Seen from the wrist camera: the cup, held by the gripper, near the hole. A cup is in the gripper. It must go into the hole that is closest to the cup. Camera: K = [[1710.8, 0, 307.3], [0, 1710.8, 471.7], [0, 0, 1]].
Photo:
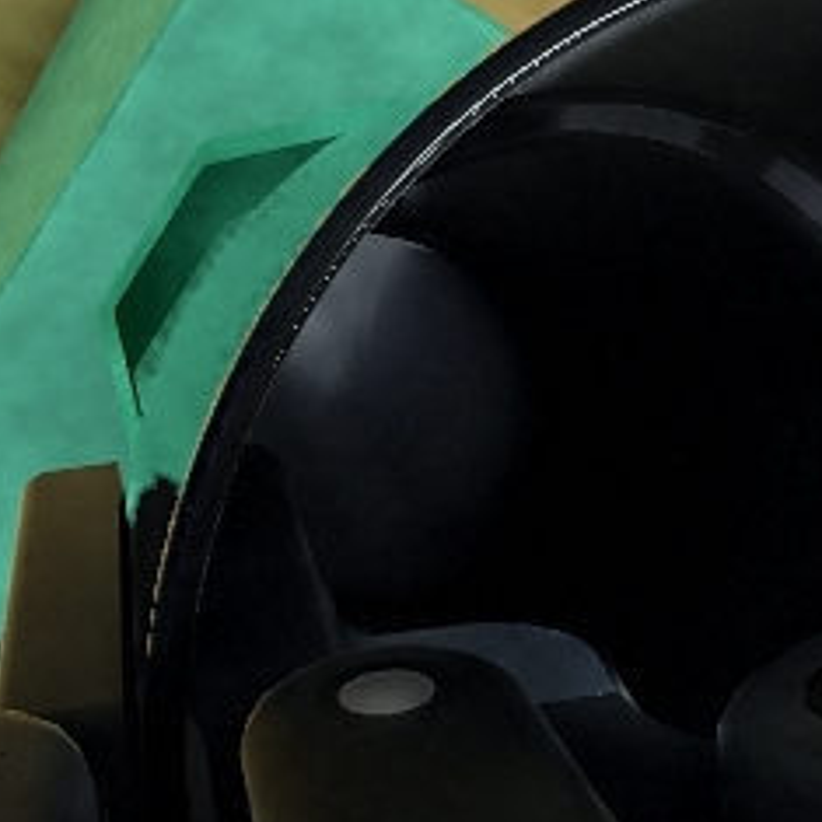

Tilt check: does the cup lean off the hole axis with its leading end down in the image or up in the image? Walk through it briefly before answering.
Leading end at (353, 407)
50 mm back along its center line: (467, 467)
If it were straight, that would be at (397, 437)
The difference has a component of 31.4 px down in the image
At about 10.58 px/mm, that's 31.4 / 10.58 = 3.0 mm
Its rear end leans asin(3.0 / 50) = 3° that way, so its leading end points up in the image
Answer: Up

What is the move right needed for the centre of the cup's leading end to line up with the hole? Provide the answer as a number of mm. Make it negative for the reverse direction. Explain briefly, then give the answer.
Leading end at (353, 407), hole at (351, 353)
Gap along the axis ≈ 5.9 mm
Pushed straight in, it lands at (349, 404)
Its miss has a component of 2.2 px left
Scale that way ≈ 7.9 px/mm
Offset = 2.2 / 7.9 = 0.3 mm
Answer: 0.3

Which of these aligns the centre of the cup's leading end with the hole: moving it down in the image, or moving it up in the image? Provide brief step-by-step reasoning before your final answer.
Leading end at (353, 407), hole at (351, 353)
Gap along the axis ≈ 5.9 mm
Pushed straight in, it lands at (349, 404)
Its miss has a component of 50.9 px down in the image
Scale that way ≈ 7.93 px/mm
Offset = 50.9 / 7.93 = 6.4 mm
Answer: Up

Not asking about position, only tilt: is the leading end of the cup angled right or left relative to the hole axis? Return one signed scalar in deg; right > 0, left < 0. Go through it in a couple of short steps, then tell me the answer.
Leading end at (353, 407)
50 mm back along its center line: (467, 467)
If it were straight, that would be at (397, 437)
The difference has a component of 70.7 px right
At about 10.56 px/mm, that's 70.7 / 10.56 = 6.7 mm
Its rear end leans asin(6.7 / 50) = 8° that way, so its leading end points left
Answer: -8

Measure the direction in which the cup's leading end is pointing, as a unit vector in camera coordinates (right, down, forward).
[-0.19, -0.15, 0.97]

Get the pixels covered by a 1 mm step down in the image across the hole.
8.0

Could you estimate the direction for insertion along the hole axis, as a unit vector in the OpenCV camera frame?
[-0.06, -0.09, 0.99]

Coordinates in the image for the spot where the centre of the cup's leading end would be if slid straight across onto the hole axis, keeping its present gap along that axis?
(355, 354)
